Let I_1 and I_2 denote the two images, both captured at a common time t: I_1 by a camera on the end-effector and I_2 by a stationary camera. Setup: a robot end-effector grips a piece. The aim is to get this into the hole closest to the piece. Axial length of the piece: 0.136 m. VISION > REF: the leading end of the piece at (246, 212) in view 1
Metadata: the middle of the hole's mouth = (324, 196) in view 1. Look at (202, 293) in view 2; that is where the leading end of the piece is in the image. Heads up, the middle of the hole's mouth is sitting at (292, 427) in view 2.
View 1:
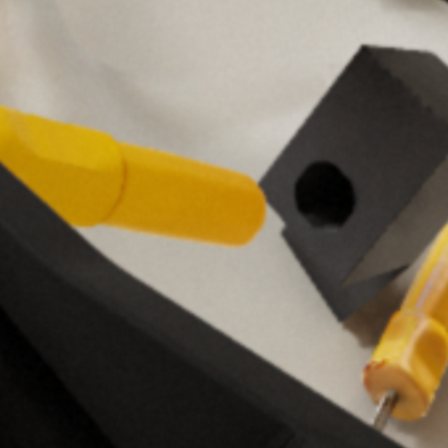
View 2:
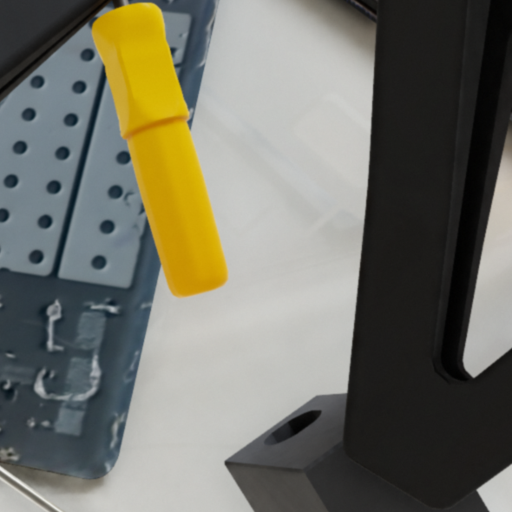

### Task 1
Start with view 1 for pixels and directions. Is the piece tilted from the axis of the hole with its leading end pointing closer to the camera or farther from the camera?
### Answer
Closer
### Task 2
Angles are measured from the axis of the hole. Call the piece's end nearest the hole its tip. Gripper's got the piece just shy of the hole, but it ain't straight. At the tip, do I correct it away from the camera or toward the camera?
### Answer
Away
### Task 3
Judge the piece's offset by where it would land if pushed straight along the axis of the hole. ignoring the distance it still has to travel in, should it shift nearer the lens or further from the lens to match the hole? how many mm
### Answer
further from the lens, 3 mm
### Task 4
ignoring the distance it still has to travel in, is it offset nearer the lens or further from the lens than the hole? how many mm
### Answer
nearer the lens, 3 mm
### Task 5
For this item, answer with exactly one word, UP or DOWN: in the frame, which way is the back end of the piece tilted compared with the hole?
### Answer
UP
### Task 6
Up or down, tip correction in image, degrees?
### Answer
Up 14°
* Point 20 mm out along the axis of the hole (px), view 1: (266, 205)
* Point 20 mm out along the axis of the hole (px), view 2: (237, 338)
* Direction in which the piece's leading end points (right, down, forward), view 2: [0.28, 0.96, 0.07]
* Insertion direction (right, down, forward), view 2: [0.53, 0.84, 0.11]
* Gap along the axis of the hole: 31 mm
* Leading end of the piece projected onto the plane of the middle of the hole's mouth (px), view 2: (288, 433)
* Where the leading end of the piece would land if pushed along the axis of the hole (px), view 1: (337, 196)
